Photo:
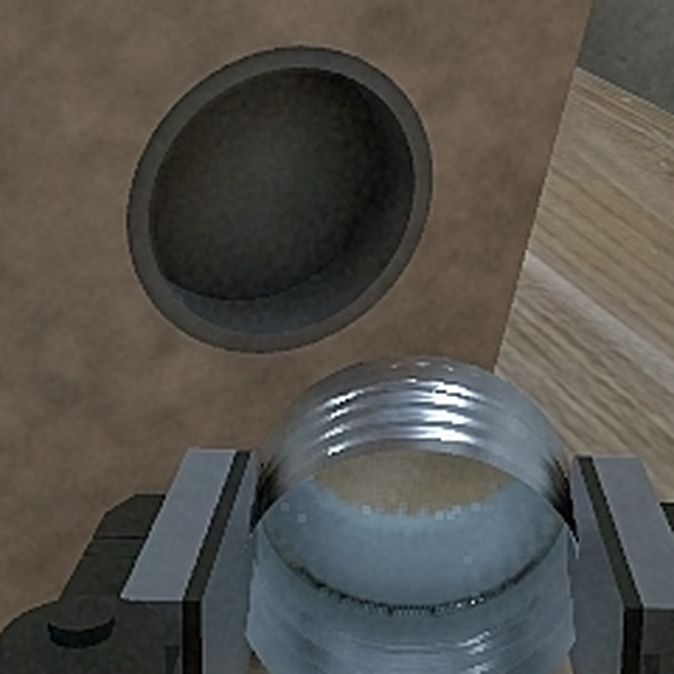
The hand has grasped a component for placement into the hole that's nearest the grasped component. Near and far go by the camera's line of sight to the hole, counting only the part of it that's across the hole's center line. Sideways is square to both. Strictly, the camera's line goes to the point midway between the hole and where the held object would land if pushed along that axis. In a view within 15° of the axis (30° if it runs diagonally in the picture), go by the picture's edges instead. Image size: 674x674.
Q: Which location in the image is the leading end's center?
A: (412, 487)
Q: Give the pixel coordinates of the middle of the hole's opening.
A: (287, 204)
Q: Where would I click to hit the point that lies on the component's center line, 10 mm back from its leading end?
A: (412, 543)
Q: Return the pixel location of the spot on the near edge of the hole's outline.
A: (199, 109)
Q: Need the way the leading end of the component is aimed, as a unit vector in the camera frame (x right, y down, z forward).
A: [-0.01, -0.41, 0.91]
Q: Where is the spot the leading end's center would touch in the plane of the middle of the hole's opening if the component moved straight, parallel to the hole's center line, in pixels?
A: (288, 344)
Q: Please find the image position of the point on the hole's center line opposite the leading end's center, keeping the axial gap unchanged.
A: (417, 326)
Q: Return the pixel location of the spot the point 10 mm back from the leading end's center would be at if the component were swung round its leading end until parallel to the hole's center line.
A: (454, 534)
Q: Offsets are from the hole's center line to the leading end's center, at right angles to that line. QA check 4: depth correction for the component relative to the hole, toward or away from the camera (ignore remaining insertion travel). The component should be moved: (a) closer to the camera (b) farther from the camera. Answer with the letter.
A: a
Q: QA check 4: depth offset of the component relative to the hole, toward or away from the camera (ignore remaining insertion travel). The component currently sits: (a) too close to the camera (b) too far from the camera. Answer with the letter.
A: b
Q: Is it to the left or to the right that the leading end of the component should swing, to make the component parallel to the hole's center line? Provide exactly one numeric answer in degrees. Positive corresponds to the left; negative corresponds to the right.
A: 22
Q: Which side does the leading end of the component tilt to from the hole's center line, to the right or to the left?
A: right
